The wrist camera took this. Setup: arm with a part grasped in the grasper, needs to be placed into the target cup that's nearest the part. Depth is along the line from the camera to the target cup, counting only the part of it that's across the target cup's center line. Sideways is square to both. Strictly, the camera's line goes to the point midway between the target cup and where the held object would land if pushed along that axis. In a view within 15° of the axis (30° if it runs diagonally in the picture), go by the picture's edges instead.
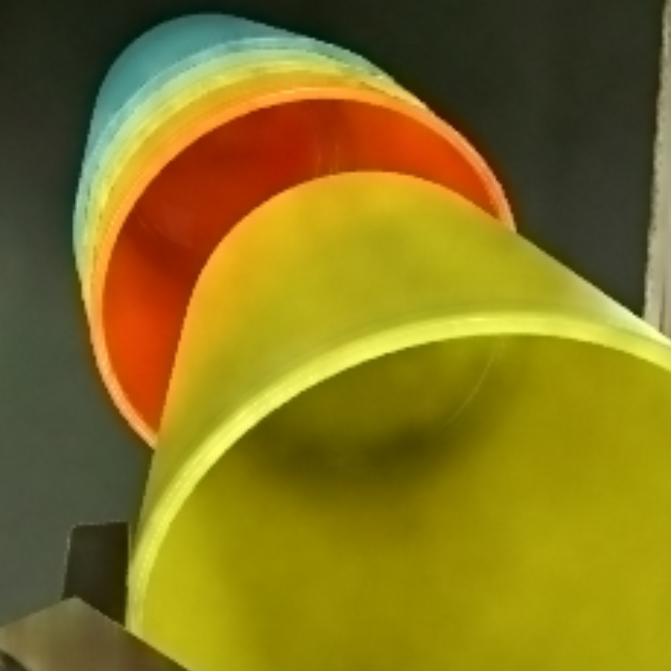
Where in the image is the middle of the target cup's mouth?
(310, 303)
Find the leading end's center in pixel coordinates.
(353, 325)
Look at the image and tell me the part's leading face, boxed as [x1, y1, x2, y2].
[198, 177, 506, 461]
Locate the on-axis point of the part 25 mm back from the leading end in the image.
(379, 393)
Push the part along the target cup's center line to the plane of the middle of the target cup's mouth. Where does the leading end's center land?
(333, 295)
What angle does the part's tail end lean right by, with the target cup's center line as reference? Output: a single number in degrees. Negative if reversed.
-5
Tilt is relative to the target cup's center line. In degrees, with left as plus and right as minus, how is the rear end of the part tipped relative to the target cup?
+5°
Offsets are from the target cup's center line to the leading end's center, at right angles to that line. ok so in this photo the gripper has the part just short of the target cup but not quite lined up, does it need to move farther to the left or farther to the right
farther to the left
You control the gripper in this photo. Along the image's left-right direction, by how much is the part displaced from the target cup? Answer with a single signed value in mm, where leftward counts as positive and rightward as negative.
-4.3 mm
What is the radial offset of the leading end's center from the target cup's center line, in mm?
4.4 mm
